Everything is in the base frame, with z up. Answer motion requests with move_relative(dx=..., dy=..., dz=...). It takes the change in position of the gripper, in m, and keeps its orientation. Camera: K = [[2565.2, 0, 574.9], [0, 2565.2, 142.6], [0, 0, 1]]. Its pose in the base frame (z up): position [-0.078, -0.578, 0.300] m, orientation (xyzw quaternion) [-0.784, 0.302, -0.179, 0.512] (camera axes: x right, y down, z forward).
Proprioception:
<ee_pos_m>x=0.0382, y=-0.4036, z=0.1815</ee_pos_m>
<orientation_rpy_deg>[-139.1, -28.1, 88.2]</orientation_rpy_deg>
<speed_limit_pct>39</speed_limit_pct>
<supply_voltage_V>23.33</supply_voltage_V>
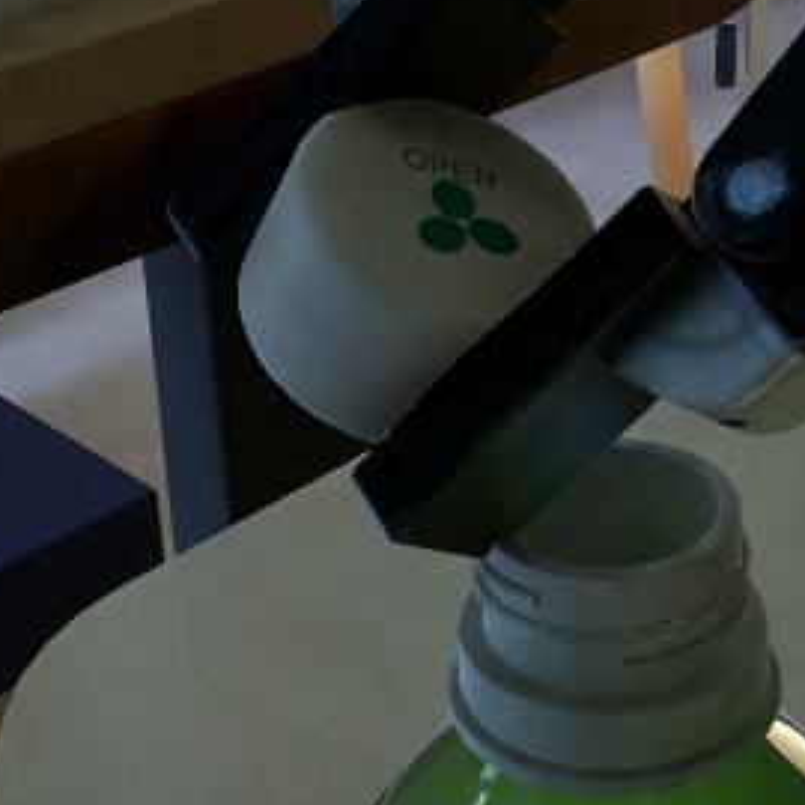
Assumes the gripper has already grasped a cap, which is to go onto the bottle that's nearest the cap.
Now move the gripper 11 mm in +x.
move_relative(dx=0.0110, dy=0.0000, dz=0.0000)
